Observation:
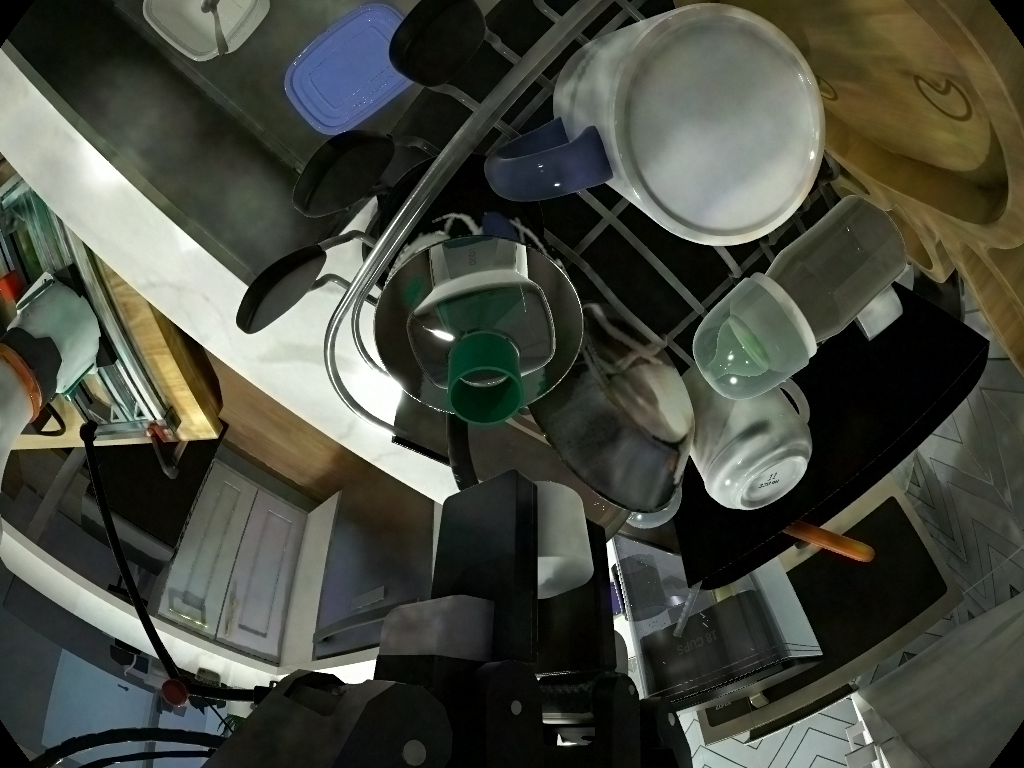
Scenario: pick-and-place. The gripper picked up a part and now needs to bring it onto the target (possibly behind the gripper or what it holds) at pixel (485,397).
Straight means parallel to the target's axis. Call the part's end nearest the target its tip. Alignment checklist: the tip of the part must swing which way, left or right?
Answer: left
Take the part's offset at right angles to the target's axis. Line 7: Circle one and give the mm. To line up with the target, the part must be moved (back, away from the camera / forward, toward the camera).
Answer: Forward, toward the camera, 11.7 mm
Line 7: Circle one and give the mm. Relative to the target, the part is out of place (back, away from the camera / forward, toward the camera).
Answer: Back, away from the camera, 11.7 mm
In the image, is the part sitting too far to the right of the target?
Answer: Yes
